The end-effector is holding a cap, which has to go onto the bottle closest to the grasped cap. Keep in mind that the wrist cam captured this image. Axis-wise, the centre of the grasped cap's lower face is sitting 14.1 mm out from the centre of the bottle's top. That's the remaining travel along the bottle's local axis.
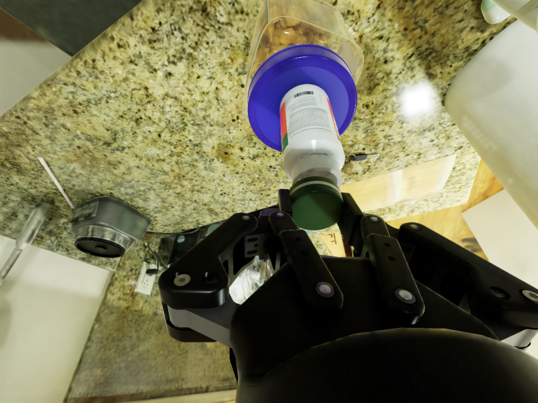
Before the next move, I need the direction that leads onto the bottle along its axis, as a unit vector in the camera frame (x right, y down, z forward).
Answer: [-0.01, -0.81, 0.59]

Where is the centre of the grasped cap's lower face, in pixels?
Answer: (313, 198)

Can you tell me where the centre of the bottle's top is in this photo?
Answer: (316, 184)

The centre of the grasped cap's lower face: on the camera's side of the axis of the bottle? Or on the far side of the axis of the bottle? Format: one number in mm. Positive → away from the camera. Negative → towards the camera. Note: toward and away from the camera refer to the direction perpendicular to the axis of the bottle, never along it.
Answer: -3

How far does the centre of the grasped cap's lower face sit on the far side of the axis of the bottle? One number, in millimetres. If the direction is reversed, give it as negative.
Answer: -3

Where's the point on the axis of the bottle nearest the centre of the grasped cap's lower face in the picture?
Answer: (319, 199)

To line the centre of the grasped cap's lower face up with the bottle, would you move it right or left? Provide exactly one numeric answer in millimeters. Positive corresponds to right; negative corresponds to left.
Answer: 4

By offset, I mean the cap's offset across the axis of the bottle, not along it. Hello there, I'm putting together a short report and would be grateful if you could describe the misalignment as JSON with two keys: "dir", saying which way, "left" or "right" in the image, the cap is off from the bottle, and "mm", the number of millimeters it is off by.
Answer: {"dir": "left", "mm": 4}

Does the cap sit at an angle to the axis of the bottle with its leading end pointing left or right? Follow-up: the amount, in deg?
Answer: 0°

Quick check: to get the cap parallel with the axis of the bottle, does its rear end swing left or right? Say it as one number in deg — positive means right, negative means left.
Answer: 0

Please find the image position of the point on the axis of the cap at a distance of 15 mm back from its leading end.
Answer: (315, 212)

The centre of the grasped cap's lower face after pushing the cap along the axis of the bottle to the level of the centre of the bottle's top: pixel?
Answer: (311, 183)

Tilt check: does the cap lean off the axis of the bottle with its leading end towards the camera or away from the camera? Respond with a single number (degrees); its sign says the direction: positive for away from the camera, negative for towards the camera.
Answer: 13

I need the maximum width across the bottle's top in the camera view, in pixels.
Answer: 51 px

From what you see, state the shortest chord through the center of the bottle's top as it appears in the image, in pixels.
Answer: 31 px

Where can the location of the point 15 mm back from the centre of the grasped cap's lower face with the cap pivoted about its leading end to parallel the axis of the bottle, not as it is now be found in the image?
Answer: (316, 215)

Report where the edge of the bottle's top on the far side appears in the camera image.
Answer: (318, 199)

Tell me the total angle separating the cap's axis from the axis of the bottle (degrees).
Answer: 13°
